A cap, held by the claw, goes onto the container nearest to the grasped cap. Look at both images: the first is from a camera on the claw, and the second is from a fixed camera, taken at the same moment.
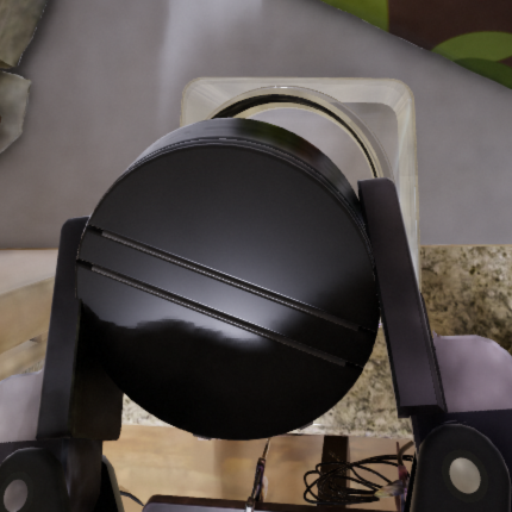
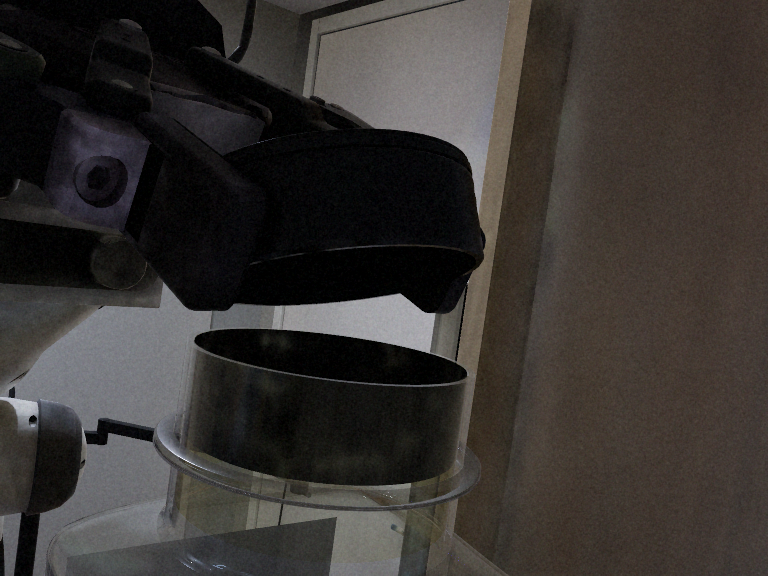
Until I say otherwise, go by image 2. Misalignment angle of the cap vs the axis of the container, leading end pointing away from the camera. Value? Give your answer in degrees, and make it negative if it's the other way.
-14
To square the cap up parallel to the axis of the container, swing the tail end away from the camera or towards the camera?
Towards
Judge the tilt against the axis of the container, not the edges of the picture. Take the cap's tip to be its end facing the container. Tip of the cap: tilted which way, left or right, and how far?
14° to the right
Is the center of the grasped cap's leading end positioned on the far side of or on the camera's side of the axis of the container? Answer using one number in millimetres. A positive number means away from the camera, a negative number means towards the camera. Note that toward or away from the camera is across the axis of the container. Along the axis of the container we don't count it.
12.2
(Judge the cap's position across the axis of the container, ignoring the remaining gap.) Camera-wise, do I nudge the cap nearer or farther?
nearer
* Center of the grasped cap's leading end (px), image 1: [235, 246]
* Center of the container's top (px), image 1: [274, 196]
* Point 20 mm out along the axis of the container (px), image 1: [262, 198]
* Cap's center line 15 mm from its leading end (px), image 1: [225, 282]
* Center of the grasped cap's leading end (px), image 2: [342, 280]
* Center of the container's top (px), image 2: [333, 352]
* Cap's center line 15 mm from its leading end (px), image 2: [334, 206]
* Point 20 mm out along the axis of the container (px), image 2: [348, 241]
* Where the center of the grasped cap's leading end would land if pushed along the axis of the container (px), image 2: [333, 342]
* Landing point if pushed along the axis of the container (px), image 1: [245, 240]
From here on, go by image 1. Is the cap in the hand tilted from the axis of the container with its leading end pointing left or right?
Left
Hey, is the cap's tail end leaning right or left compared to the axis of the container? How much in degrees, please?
3° right
